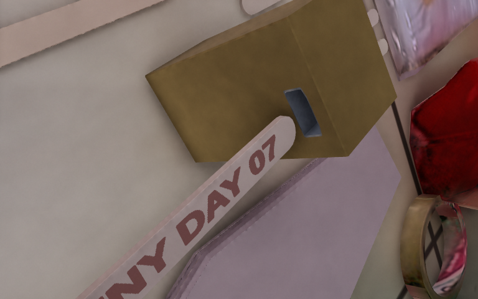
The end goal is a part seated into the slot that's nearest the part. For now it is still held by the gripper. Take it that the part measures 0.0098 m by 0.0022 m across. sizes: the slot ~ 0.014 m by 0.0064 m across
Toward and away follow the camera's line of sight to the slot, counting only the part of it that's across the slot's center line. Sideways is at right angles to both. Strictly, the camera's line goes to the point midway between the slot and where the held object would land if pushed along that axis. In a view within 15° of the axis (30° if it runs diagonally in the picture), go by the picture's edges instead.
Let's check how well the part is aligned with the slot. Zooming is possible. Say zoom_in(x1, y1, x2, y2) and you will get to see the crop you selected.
zoom_in(140, 20, 320, 200)
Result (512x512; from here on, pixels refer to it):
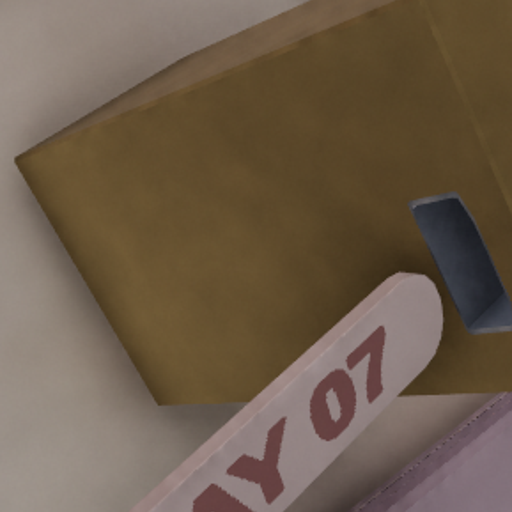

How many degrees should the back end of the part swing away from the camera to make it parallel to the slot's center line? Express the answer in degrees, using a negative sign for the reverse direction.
0

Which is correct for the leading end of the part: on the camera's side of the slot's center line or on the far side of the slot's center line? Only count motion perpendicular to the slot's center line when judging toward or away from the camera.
far side

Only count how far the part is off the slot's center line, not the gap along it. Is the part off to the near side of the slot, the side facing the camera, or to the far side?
far

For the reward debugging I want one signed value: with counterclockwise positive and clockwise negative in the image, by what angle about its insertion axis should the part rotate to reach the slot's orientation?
13°

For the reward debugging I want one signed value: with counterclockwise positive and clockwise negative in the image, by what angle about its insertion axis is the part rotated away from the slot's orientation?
-13°

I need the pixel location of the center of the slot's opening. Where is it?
x=465, y=265

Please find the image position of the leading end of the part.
x=433, y=298

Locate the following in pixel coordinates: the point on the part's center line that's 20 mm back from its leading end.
x=309, y=416

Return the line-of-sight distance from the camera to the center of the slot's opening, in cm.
10.9 cm

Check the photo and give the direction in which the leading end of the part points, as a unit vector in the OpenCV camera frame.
[0.62, -0.55, 0.56]

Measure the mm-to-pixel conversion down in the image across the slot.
10.4

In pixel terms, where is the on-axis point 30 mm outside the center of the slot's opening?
x=269, y=451

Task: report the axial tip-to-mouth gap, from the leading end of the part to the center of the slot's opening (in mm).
2.6 mm

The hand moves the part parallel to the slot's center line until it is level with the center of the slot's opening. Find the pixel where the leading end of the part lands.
x=447, y=284

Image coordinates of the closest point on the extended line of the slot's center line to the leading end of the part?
x=450, y=279
